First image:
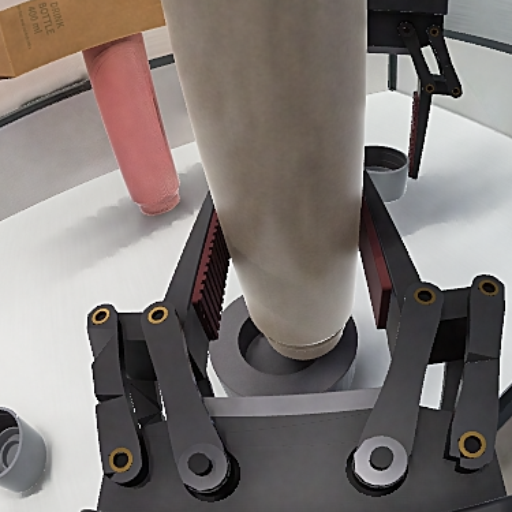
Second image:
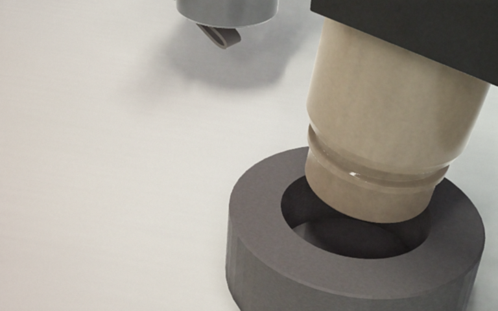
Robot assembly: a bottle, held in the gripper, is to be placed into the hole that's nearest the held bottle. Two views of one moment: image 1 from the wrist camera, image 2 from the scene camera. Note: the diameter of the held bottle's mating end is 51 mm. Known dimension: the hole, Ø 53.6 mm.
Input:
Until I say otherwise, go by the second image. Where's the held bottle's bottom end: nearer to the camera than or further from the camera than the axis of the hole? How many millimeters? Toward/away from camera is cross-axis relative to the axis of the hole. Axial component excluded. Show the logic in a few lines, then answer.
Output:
The second image: bottom at (367,180), hole at (356,210)
The first image: bottom at (304,324), hole at (282,336)
Let g be the gap along the axis, d the offset away from the second image's camera, and s the offset to the right in the second image
s ≈ 2.3 mm
In the second image it looks 11.6 mm out along the axis: 0.82 g + 0.58 d = 11.6
In the first image it looks 14.2 mm across the axis (right is positive): 0.94 d + 0.35 s = 14.2
Solving: g = 4.1 mm, d = 14.2 mm
Answer: 14.2 mm further

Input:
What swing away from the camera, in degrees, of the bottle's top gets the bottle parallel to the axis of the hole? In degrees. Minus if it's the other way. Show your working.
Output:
If it were straight, the bottle would be seen about 57° from end-on
It's seen about 53° from end-on
Its top leans 57 - 53 = 4° nearer to the camera, so its bottom points further from the camera
Answer: 4

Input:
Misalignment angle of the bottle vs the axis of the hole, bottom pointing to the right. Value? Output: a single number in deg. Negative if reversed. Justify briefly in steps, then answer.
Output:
Bottom at (367,180)
50 mm back along its center line: (403,63)
If it were straight, that would be at (388,56)
The difference has a component of 15.4 px to the right
At about 3.06 px/mm, that's 15.4 / 3.06 = 5.0 mm
Its top leans asin(5.0 / 50) = 6° that way, so its bottom points to the left
Answer: -6
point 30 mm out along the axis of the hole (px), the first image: (276,304)
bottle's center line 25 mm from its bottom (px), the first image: (301,301)
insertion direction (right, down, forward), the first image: [0.07, 0.76, 0.64]
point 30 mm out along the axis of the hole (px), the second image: (367,138)
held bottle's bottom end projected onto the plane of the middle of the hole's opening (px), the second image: (365,189)
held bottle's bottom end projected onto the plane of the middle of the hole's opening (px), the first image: (304,328)
